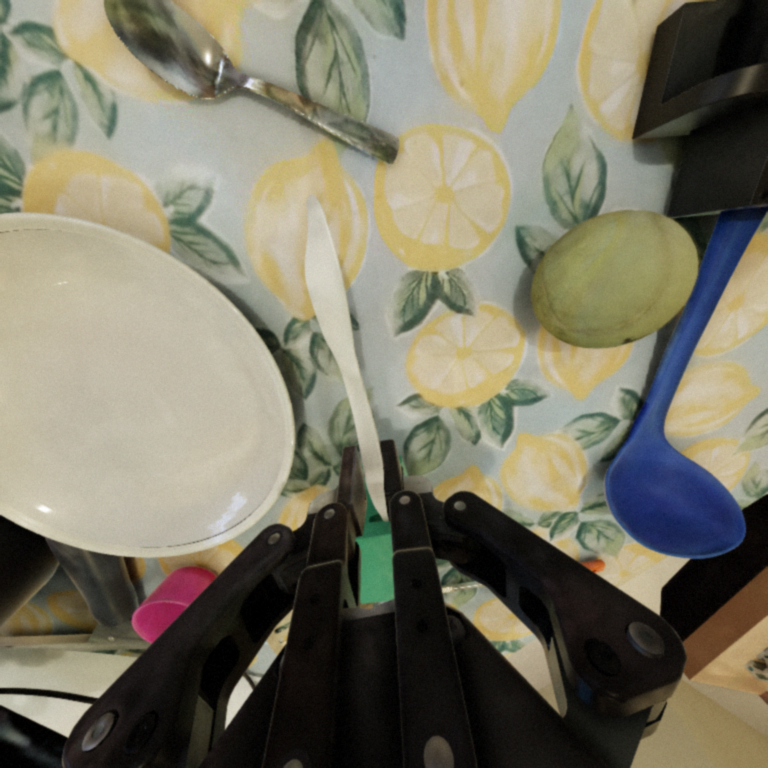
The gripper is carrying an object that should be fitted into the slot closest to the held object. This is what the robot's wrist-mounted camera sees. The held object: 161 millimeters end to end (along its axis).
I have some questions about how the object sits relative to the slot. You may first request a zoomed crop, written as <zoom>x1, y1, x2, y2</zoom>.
<zoom>340, 460, 440, 560</zoom>
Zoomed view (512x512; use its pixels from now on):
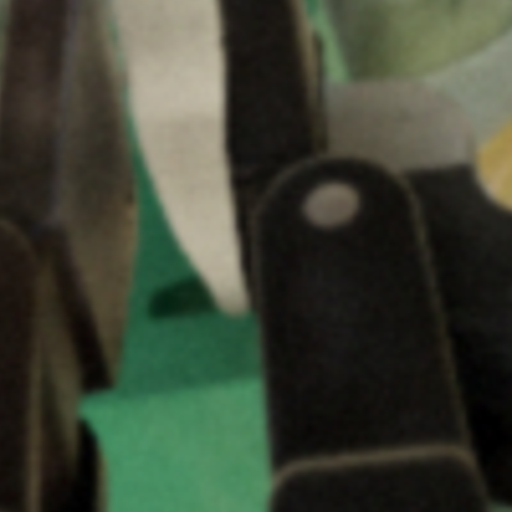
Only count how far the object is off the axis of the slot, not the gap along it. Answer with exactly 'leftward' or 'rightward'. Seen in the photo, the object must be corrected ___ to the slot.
leftward
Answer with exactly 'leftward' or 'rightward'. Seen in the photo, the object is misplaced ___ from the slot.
rightward
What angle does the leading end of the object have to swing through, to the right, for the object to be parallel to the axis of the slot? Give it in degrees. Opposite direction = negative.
7
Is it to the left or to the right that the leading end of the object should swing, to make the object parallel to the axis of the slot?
Right
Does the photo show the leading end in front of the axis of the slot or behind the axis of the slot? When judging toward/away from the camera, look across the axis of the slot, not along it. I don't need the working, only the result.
In front
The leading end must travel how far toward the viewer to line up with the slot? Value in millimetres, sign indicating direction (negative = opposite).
-5.7
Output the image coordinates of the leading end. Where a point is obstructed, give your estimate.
[239, 306]
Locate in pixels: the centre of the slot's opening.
[207, 292]
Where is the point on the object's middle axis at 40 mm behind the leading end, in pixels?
[166, 4]
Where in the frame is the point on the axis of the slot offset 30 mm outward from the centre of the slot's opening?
[123, 88]
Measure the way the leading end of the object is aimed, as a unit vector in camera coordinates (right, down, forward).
[0.19, 0.93, 0.32]
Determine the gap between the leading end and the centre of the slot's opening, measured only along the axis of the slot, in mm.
1.7 mm
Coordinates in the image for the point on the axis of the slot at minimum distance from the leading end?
[203, 281]
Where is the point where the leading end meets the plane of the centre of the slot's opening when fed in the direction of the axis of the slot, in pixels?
[243, 317]
